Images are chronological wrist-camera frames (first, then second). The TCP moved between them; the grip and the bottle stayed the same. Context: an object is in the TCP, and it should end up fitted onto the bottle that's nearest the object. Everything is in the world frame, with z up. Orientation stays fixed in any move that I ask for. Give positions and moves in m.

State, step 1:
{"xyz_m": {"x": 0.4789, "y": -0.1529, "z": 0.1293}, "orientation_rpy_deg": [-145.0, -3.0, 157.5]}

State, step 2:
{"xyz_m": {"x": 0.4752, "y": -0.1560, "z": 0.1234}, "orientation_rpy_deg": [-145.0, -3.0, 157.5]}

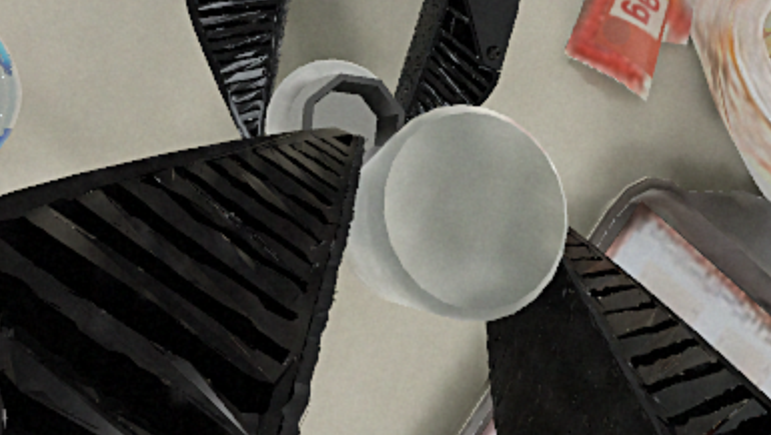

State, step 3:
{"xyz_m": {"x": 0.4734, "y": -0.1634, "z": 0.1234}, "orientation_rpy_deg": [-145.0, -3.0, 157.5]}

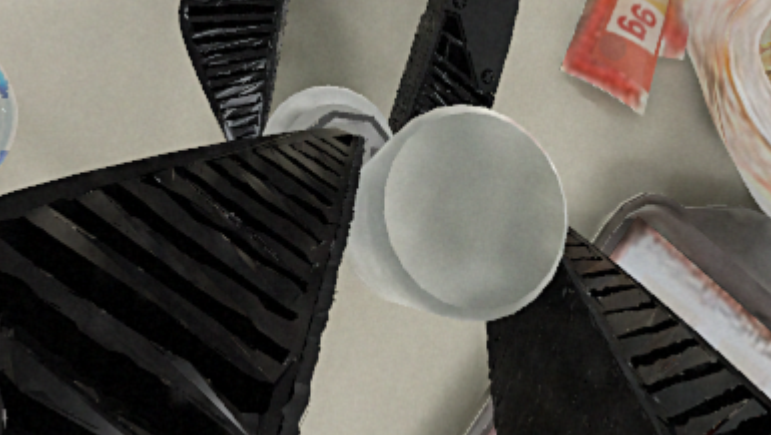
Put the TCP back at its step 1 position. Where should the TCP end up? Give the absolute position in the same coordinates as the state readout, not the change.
{"x": 0.4789, "y": -0.1529, "z": 0.1293}
